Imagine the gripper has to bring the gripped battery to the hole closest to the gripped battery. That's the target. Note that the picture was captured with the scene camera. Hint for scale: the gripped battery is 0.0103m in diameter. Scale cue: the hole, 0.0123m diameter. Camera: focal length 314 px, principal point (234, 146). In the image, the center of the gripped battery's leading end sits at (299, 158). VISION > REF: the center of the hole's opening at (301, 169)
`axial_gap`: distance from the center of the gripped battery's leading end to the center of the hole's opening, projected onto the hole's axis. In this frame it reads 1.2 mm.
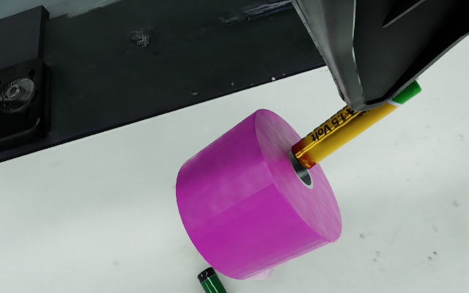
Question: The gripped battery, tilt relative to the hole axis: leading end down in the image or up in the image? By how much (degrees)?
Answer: 5.1° down
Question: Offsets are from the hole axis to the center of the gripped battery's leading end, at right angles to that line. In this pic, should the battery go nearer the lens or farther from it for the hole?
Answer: Nearer
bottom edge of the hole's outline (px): (310, 185)
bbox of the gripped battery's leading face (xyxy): [290, 146, 309, 170]
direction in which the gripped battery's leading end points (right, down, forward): [-0.70, 0.58, 0.42]
